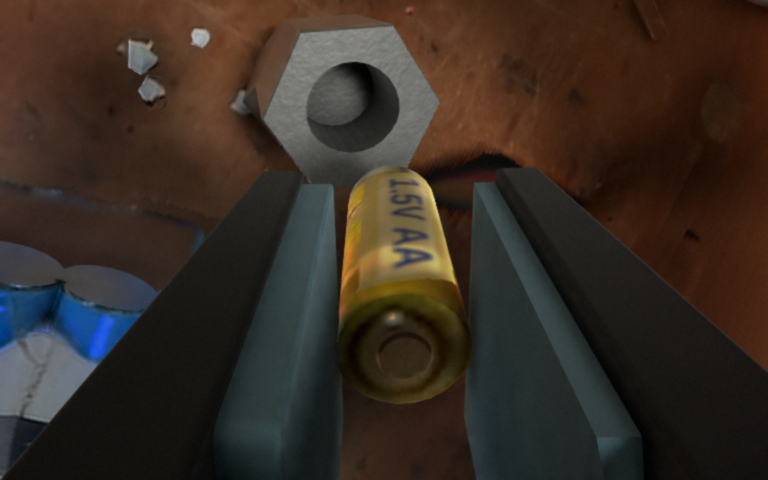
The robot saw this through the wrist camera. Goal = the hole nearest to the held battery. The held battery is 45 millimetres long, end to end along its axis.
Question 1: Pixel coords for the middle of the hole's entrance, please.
(353, 110)

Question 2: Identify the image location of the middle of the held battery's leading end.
(391, 205)

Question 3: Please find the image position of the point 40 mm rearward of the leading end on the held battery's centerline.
(403, 332)

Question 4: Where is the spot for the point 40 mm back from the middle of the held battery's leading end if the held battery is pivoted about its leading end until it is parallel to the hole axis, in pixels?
(471, 320)

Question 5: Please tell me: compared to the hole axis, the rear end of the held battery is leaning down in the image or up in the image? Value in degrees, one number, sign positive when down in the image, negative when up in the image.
1

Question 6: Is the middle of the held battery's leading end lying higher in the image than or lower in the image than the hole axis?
lower

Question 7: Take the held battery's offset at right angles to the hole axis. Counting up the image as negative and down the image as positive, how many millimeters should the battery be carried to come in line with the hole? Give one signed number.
-10.6 mm

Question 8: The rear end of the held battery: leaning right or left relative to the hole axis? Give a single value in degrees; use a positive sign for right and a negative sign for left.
-11

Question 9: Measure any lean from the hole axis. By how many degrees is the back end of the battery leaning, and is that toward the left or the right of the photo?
11°, toward the left.
